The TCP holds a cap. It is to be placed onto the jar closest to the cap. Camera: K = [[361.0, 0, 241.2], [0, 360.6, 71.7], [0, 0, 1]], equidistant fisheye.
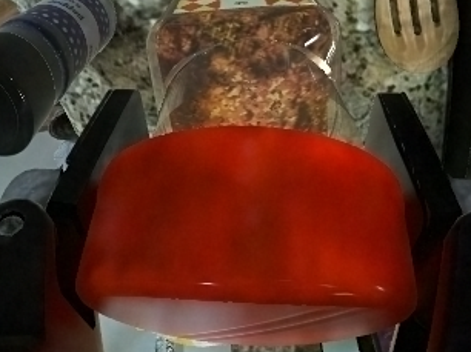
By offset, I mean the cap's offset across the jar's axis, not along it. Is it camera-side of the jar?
Yes.
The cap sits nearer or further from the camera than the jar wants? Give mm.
Nearer, 3.7 mm.
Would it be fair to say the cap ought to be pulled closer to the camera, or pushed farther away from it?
pushed
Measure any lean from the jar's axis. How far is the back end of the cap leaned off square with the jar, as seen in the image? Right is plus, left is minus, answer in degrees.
-7°
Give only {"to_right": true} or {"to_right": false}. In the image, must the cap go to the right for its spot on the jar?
{"to_right": true}
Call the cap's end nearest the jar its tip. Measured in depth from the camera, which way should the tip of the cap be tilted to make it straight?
Away from the camera
